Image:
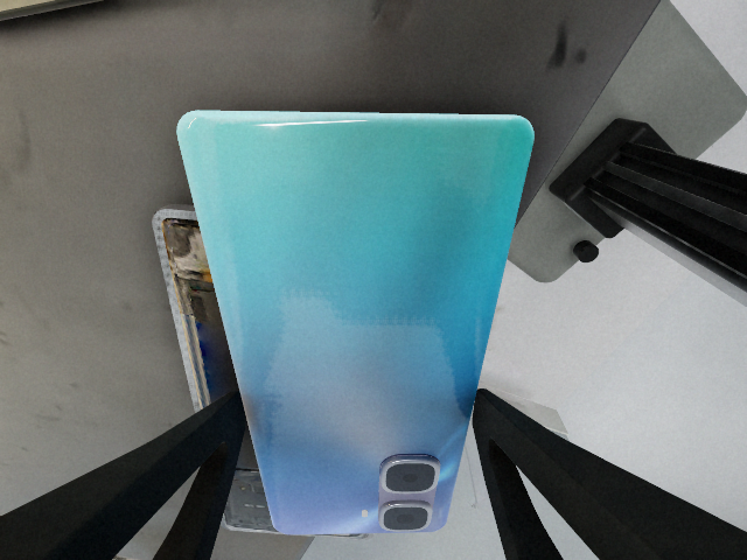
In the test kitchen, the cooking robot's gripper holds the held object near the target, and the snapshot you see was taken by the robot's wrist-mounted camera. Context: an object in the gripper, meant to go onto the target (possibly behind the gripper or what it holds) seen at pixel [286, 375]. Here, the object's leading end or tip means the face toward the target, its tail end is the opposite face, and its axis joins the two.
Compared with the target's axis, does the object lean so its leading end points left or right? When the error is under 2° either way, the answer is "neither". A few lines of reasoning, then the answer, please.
Leading end at (359, 397)
10 mm back along its center line: (359, 424)
If it were straight, that would be at (357, 424)
The difference has a component of 2.0 px right
At about 3.47 px/mm, that's 2.0 / 3.47 = 0.6 mm
Its tail end leans asin(0.6 / 10) = 3° that way, so its leading end points left
=> Left

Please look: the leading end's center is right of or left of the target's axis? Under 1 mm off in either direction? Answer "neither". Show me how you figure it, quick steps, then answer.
Leading end at (359, 397), target at (286, 375)
Gap along the axis ≈ 7.4 mm
Pushed straight on, it lands at (361, 379)
Its miss has a component of 74.3 px right
Scale that way ≈ 3.05 px/mm
Offset = 74.3 / 3.05 = 24.4 mm
=> Right

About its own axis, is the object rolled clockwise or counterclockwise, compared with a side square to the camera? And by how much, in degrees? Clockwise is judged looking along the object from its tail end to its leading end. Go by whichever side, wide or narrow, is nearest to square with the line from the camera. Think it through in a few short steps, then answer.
Across its leading end, its midline runs from (241, 397) to (475, 396)
Square to the camera, that would run from (241, 396) to (475, 397)
So it's rolled about 1° counterclockwise
=> Counterclockwise, 1°

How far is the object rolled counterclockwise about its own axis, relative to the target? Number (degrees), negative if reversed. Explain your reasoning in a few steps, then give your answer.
Across its leading end, its midline runs from (241, 397) to (475, 396)
Matched to the target, that would run from (240, 390) to (473, 403)
So it's rolled about 5° counterclockwise
=> 5
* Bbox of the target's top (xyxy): [149, 211, 407, 478]
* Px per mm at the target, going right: 3.1
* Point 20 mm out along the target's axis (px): (268, 427)
